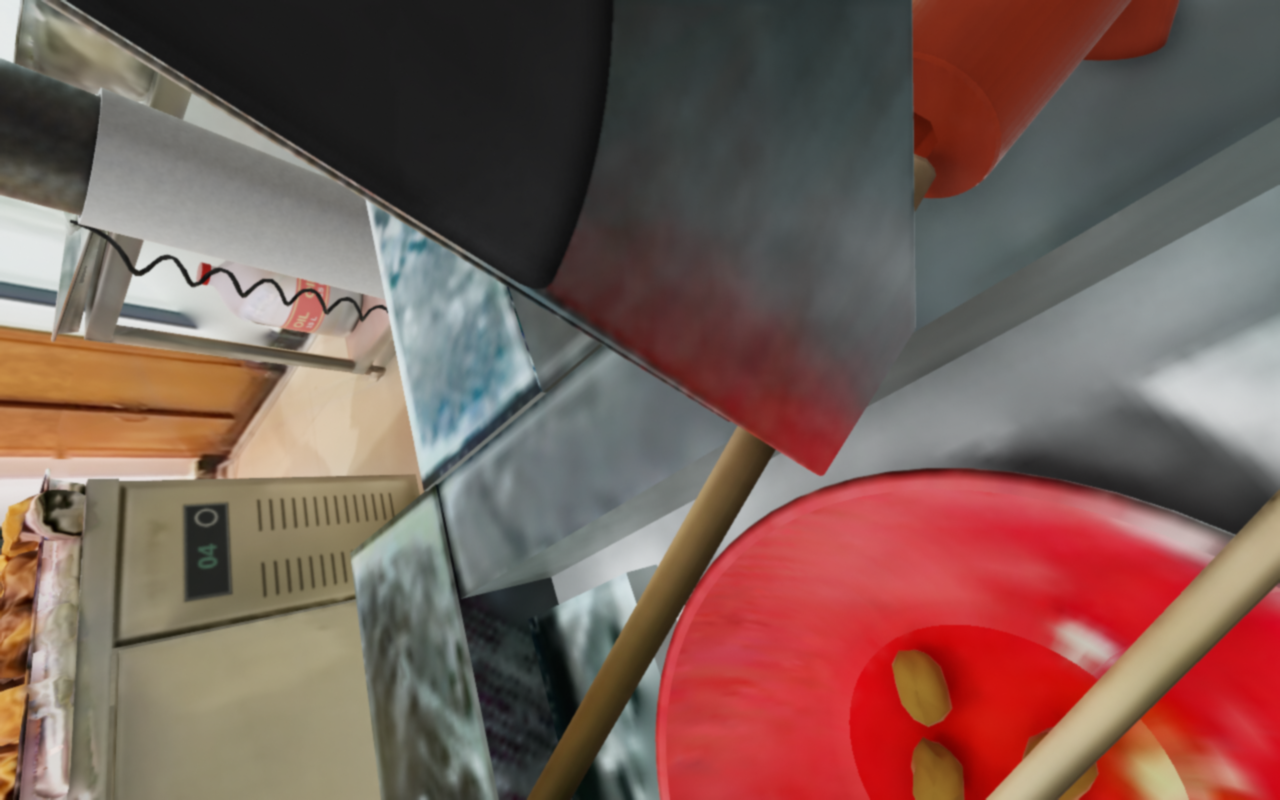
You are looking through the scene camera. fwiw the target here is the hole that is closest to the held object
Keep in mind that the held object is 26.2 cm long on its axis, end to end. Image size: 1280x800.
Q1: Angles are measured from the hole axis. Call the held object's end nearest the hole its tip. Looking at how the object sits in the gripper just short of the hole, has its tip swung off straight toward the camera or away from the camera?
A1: Its tip has swung 10° toward the camera.
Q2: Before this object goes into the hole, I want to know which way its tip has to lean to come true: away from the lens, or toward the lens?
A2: Away from the lens
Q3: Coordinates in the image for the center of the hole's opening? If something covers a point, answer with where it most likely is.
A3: (908, 134)
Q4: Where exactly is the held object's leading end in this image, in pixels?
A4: (914, 162)
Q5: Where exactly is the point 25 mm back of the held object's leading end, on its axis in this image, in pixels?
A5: (816, 332)
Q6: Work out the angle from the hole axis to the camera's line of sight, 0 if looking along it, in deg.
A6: 52 degrees
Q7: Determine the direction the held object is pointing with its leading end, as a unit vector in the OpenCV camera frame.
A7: [0.47, -0.87, -0.12]
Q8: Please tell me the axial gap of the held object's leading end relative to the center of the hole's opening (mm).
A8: 2.4 mm
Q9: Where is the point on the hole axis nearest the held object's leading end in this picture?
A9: (897, 148)
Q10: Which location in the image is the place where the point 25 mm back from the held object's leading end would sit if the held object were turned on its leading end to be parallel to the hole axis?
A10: (794, 307)
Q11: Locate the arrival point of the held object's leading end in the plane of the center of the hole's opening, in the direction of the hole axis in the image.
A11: (926, 148)
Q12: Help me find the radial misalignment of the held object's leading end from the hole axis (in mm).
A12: 2.9 mm
